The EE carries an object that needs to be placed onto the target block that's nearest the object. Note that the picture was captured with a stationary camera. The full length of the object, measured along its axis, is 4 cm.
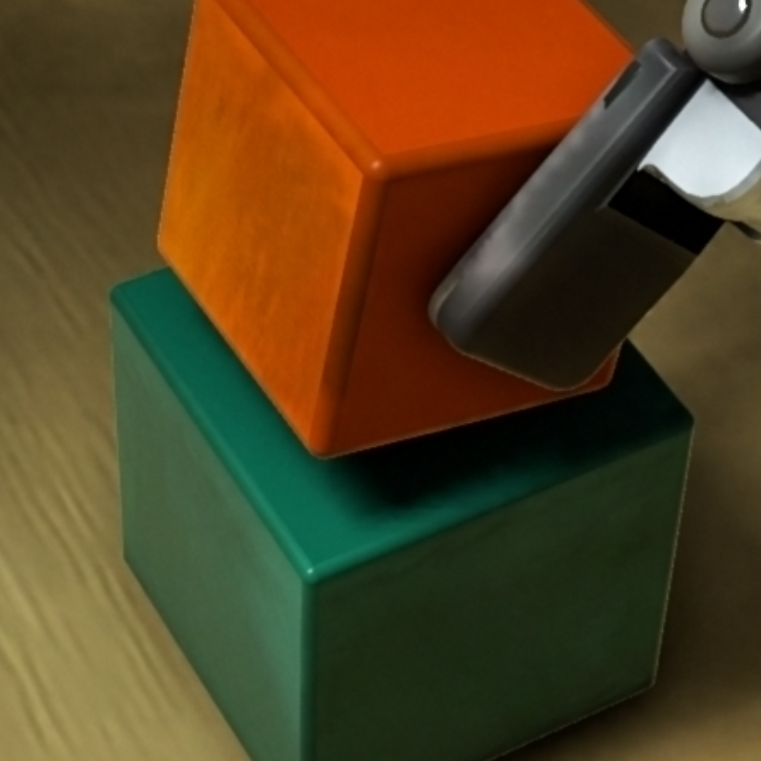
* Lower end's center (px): [380, 321]
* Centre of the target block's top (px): [398, 349]
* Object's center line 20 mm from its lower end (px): [411, 180]
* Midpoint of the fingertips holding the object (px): [381, 240]
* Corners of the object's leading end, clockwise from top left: [150, 250], [438, 190], [614, 392], [314, 470]
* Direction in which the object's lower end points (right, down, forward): [-0.19, 0.79, 0.58]
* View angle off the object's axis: 52°
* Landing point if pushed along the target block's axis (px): [379, 359]
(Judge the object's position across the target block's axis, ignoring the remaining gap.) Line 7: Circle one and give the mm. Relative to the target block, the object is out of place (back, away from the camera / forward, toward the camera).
Forward, toward the camera, 2 mm
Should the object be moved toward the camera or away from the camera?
away from the camera
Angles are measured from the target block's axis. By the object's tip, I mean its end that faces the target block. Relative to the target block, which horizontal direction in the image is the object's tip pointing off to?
Left
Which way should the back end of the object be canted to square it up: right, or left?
It should be canted left.
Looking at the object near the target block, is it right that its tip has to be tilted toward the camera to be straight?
No
